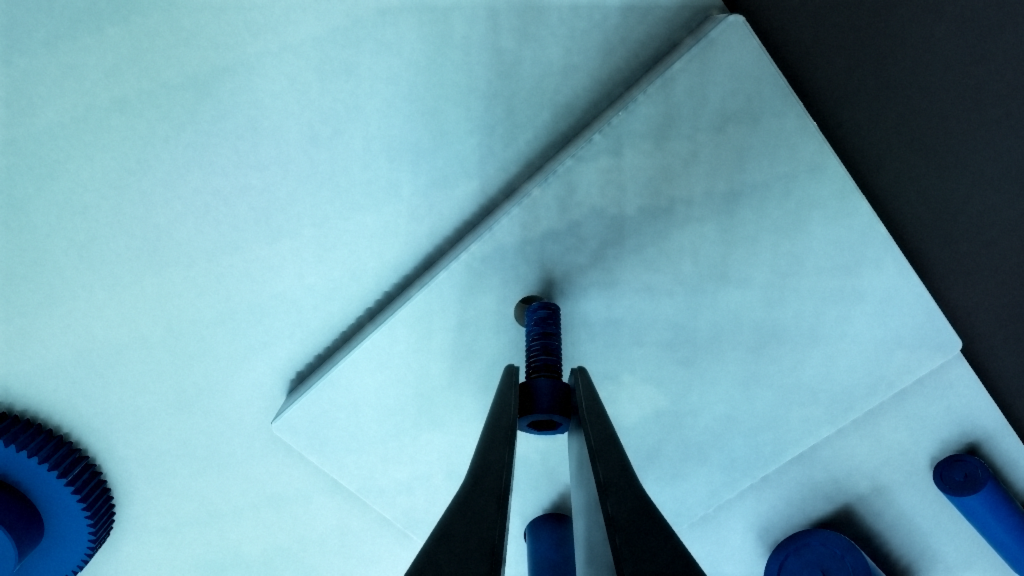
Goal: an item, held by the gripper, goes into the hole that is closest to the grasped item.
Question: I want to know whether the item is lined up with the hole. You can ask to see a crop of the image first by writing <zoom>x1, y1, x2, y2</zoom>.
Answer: <zoom>400, 190, 650, 440</zoom>
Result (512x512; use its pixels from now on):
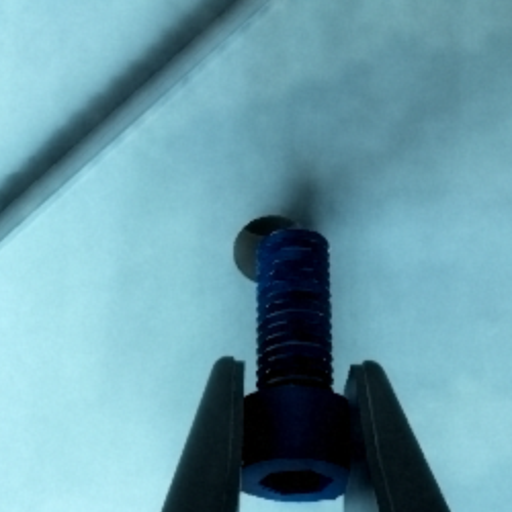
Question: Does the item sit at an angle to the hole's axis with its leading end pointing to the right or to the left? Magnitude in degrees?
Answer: 7° right
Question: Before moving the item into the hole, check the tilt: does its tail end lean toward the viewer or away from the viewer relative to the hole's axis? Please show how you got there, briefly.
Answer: If it were straight, the item would be seen about 26° from end-on
It's seen about 58° from end-on
Its tail end leans 58 - 26 = 32° away from the viewer, so its leading end points toward the viewer
Answer: away
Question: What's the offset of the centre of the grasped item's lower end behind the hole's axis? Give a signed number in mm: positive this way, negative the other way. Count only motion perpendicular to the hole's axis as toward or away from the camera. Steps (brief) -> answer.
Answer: Leading end at [292, 244], hole at [271, 251]
Gap along the axis ≈ 4.2 mm
Pushed straight in, it lands at [290, 229]
Its miss has a component of 18.7 px toward the viewer
Scale that way ≈ 7.6 px/mm
Offset = 18.7 / 7.6 = 2.5 mm
Answer: -2.5
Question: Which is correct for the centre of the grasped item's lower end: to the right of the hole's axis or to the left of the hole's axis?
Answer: right
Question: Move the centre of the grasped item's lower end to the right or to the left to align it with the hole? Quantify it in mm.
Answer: 2.6 mm left
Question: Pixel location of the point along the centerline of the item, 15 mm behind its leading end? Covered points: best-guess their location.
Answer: [293, 363]
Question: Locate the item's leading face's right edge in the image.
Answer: [329, 243]
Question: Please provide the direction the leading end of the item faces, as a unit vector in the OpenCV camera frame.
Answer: [0.03, -0.83, 0.55]
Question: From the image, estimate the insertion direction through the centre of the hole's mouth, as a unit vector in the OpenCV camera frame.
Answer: [-0.01, -0.39, 0.92]
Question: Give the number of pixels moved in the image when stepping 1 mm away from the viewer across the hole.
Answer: 7.5
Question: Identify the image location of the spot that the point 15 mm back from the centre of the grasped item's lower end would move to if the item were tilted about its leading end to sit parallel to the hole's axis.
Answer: [302, 306]
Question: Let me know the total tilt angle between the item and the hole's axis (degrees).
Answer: 33
